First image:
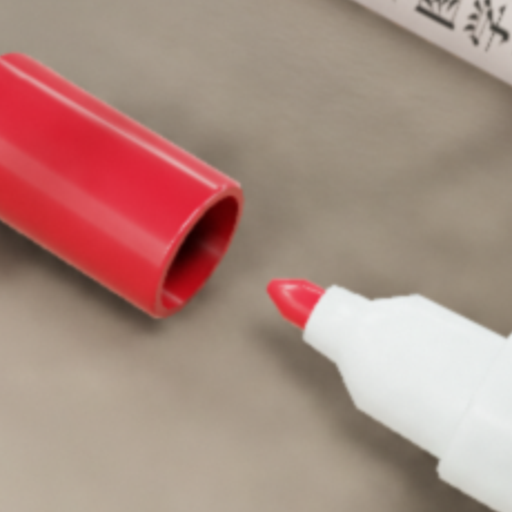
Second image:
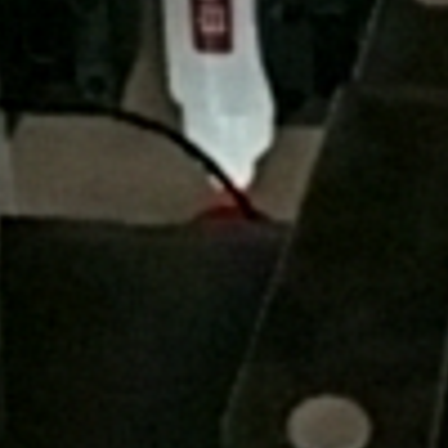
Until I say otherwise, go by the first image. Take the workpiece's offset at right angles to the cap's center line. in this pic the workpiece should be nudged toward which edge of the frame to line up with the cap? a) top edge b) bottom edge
b

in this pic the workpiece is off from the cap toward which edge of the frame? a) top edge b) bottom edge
a

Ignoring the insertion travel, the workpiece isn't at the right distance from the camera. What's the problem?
It's too close to the camera.

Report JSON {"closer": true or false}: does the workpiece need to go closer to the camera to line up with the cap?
{"closer": false}

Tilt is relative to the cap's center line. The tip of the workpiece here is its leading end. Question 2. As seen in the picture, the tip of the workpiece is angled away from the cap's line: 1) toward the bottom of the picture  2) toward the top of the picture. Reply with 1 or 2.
1

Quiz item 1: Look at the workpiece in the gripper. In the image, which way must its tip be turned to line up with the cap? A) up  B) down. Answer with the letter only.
A

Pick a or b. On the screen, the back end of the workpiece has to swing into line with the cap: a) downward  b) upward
a

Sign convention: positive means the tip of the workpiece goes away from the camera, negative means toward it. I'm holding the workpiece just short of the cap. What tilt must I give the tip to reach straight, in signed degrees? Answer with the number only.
-3.2

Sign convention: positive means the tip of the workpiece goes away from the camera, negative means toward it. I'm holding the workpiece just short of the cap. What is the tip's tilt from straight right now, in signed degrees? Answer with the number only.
3.2
